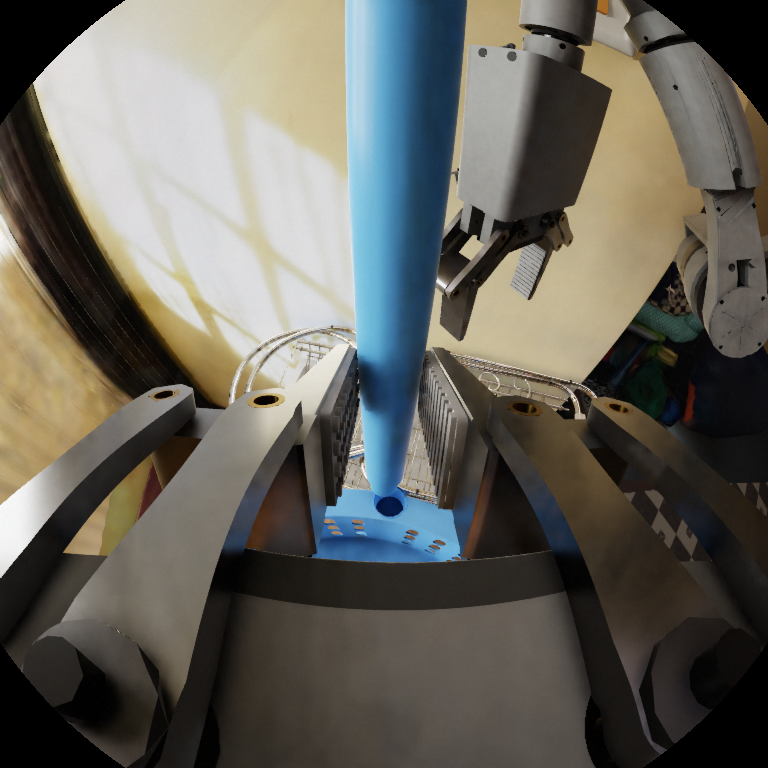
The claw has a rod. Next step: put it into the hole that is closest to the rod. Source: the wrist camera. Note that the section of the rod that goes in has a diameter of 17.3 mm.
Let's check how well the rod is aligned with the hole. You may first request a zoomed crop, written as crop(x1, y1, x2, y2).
crop(320, 440, 430, 550)
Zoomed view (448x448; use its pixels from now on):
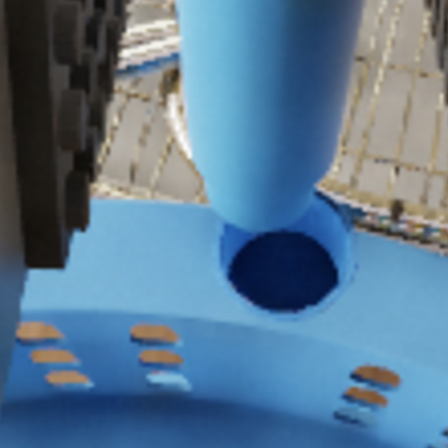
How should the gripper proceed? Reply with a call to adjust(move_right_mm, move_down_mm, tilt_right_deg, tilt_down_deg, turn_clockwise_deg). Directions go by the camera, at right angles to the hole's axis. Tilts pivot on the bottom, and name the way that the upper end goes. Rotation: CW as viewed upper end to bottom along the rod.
adjust(3.7, 10.5, -1, 5, 0)
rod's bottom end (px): (260, 181)
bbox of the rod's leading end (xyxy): [204, 130, 316, 233]
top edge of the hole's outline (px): (284, 190)
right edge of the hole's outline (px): (348, 250)
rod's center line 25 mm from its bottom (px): (264, 117)
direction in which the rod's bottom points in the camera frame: [-0.02, 0.62, 0.78]
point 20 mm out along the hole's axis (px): (287, 220)
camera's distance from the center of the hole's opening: 20.4 cm
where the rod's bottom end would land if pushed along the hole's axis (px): (260, 186)
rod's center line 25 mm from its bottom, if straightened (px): (260, 132)
